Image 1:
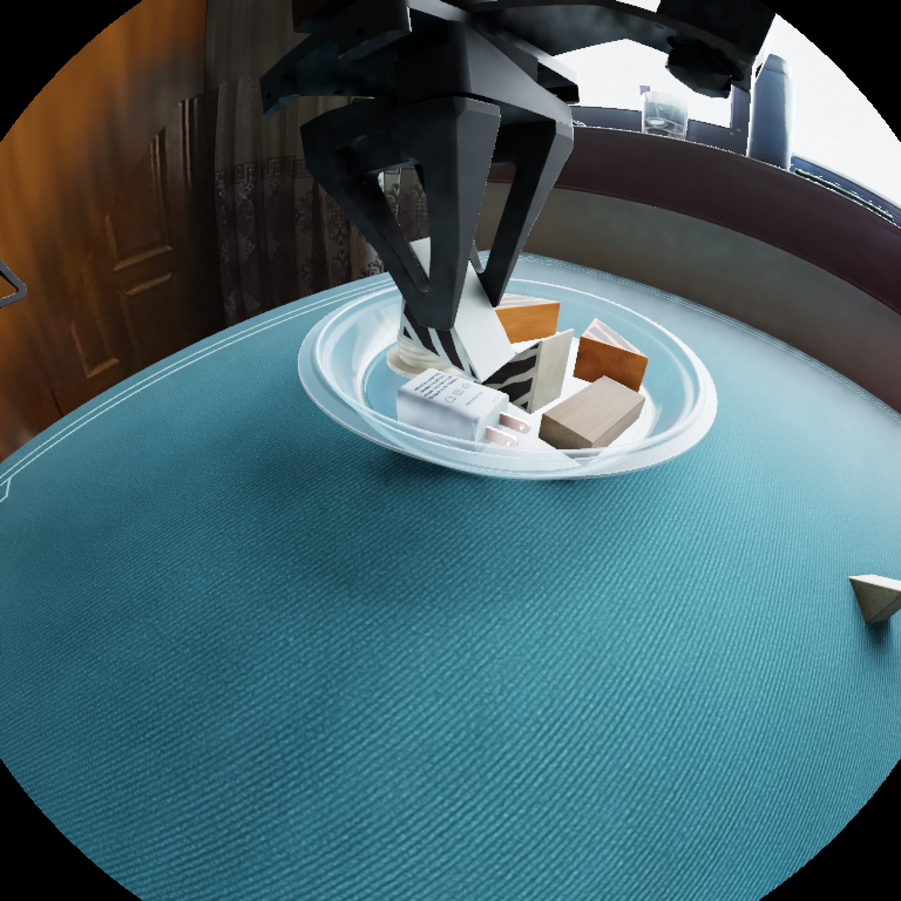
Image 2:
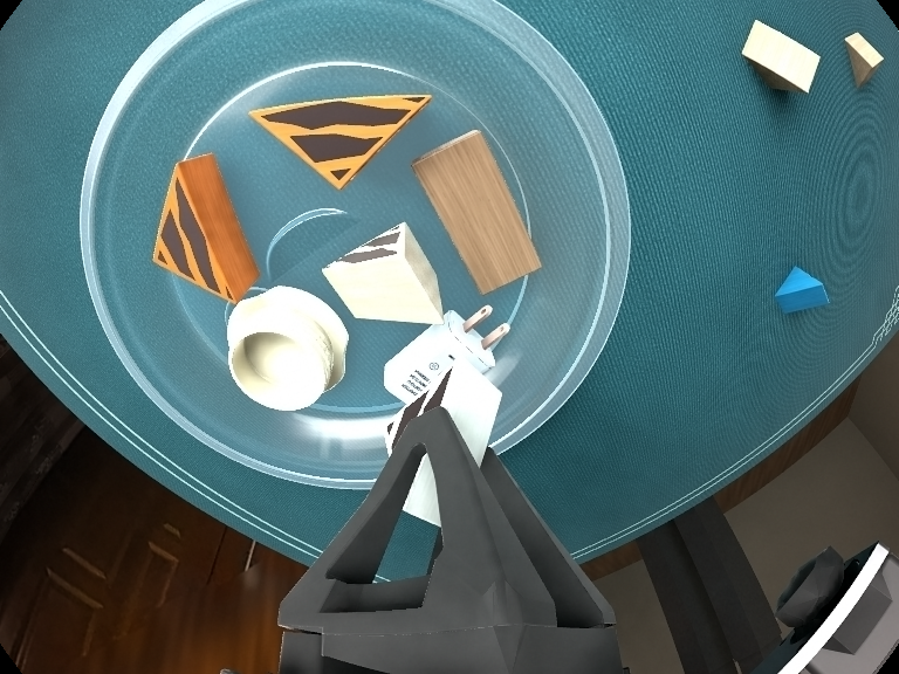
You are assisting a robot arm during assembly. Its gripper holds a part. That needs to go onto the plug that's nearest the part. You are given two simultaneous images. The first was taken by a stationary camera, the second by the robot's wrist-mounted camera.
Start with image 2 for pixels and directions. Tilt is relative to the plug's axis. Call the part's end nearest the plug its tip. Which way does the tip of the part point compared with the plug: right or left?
Left
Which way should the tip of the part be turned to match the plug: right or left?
Right
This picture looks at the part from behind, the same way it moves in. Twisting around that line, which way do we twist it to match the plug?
Counterclockwise.
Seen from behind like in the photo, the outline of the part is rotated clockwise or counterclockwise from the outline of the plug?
clockwise
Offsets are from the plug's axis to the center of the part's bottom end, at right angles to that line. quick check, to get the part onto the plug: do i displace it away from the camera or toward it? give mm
away from the camera, 1.8 mm
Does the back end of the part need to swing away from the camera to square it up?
Yes
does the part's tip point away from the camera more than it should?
yes
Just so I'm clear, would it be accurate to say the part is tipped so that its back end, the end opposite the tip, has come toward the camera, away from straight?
Yes
